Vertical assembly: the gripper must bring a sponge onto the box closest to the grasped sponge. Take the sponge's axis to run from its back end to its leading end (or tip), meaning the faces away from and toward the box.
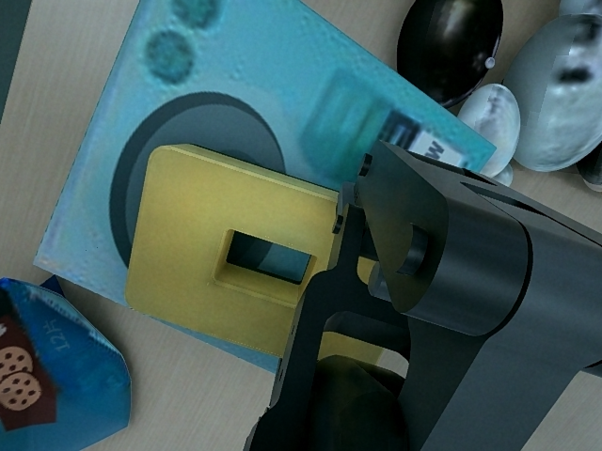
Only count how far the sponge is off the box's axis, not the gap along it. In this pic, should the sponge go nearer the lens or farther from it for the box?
Nearer

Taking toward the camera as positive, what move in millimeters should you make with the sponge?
18 mm

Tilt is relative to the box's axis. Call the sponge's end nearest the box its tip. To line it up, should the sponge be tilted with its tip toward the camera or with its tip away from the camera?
Tilt it 3° with its tip toward the camera.

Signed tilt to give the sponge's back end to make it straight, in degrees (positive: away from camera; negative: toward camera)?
+3°

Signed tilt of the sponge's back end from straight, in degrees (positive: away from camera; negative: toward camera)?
-3°

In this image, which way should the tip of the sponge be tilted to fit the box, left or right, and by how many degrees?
Left, 6 degrees

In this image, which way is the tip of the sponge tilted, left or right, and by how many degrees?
Right, 6 degrees

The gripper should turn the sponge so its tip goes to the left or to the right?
So the tip goes to the left.

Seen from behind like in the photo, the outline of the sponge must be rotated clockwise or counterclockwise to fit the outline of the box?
clockwise

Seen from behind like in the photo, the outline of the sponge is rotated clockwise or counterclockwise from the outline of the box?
counterclockwise

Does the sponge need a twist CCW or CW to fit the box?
It needs a 12° twist CW.

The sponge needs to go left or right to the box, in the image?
Left

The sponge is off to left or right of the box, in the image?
Right

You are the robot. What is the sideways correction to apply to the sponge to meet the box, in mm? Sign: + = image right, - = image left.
-6 mm
